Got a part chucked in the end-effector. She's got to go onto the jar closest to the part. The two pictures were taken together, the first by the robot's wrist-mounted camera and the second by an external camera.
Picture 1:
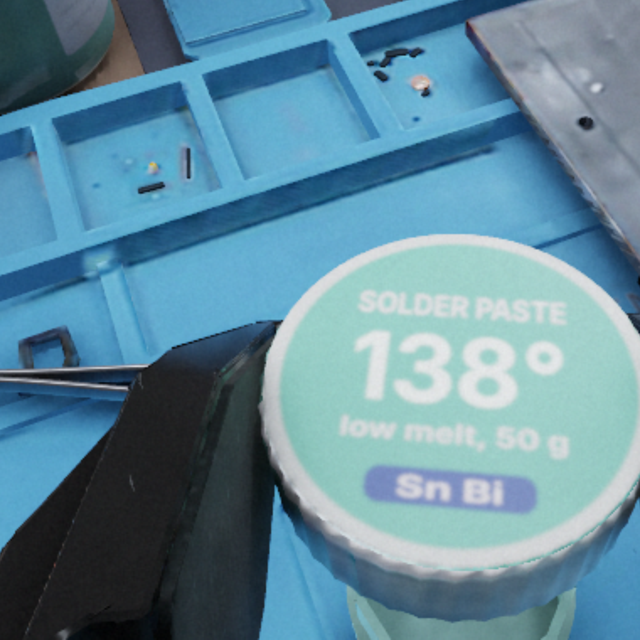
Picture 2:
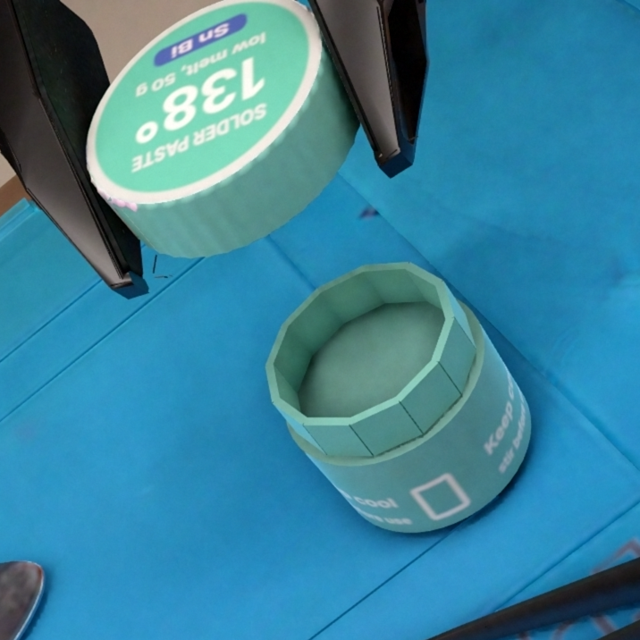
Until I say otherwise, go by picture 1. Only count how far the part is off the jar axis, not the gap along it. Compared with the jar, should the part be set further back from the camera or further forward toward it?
Further back
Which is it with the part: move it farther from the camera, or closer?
Move it farther from the camera, 1.7 mm.
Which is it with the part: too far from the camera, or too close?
Too close to the camera, 1.7 mm.
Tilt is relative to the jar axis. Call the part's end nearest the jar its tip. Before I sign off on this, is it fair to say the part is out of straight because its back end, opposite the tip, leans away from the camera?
Yes
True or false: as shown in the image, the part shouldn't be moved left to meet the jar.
True
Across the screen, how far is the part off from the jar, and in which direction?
2.3 mm to the left
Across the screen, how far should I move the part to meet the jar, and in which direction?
2.3 mm to the right
